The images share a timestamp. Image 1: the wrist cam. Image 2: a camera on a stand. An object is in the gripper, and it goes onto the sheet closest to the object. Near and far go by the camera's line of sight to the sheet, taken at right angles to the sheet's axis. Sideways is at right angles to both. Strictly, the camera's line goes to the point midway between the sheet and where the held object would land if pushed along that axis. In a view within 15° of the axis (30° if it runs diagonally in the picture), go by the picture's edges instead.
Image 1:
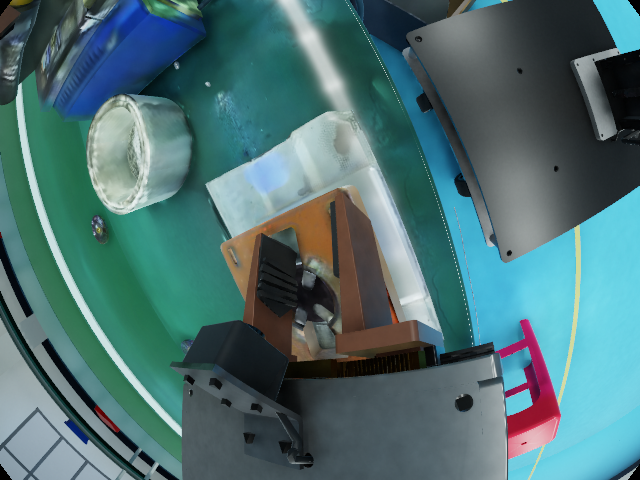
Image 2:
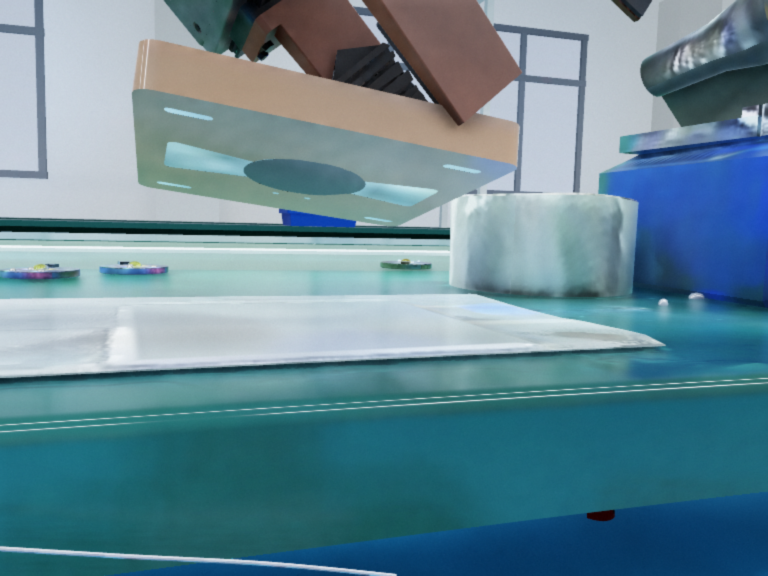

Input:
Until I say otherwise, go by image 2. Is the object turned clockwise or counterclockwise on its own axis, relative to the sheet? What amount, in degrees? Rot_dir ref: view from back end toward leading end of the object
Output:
Clockwise, 0.9 deg

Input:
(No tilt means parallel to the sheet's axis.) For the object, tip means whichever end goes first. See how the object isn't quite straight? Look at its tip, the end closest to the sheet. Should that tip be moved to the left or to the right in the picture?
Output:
Right

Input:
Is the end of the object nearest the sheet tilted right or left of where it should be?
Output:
left

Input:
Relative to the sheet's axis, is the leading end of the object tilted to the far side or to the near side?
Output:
Near side

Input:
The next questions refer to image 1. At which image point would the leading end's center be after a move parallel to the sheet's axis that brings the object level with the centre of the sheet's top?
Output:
(328, 261)

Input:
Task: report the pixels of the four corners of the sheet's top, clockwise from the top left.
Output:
(200, 187), (347, 100), (444, 340), (311, 373)

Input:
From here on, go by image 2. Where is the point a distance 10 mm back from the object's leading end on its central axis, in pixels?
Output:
(306, 148)

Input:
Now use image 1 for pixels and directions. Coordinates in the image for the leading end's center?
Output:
(314, 292)

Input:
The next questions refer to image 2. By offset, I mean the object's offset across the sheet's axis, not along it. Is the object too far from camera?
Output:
No

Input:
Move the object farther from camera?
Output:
Yes

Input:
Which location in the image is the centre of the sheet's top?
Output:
(284, 317)

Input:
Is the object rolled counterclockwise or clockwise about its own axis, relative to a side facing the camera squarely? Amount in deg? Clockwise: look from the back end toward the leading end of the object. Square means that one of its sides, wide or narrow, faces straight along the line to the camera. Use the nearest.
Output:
Counterclockwise, 11.3 deg

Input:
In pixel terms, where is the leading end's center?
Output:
(303, 177)

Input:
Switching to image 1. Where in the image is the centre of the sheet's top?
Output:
(326, 268)

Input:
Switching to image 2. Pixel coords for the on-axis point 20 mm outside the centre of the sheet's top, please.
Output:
(285, 259)

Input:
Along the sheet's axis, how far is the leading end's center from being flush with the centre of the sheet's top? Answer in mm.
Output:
48.3 mm

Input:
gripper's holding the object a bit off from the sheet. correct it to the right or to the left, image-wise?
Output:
to the left

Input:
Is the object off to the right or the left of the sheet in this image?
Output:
The right

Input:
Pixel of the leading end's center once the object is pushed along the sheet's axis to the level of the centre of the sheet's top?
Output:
(301, 318)

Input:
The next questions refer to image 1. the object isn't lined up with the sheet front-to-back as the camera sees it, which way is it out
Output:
forward, toward the camera
